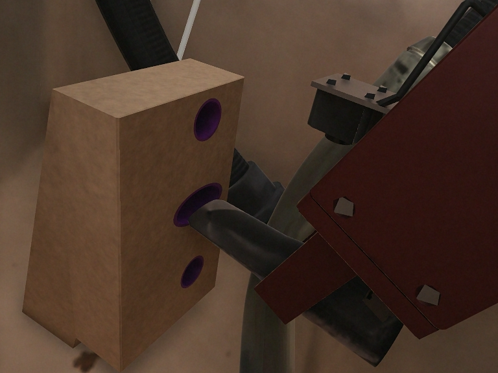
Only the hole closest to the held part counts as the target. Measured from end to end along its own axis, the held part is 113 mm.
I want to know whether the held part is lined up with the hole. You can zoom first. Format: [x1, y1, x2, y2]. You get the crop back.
[130, 63, 440, 373]
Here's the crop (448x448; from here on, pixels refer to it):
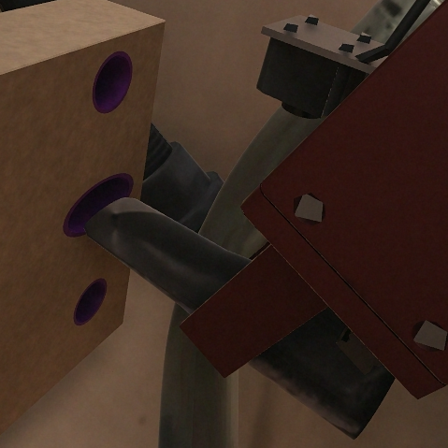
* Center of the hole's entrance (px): (100, 204)
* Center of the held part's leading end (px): (106, 212)
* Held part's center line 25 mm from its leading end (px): (159, 247)
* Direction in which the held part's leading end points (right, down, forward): [-0.81, -0.49, 0.33]
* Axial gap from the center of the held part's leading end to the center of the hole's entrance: 2.7 mm
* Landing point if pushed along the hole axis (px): (101, 209)

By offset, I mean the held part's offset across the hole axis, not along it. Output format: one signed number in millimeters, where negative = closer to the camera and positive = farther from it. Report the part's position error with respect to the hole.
2.4

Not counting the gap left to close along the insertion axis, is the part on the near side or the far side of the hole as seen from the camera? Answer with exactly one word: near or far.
far

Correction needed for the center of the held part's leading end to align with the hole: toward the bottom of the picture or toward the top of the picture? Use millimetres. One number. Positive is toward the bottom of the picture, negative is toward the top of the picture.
-1.8

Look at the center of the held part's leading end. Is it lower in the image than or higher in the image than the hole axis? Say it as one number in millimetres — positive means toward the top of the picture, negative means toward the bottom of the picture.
-1.8

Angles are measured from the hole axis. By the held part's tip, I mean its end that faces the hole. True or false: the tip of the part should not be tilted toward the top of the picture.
True

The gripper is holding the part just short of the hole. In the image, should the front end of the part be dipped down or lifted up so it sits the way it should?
down
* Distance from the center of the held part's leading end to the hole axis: 3.0 mm
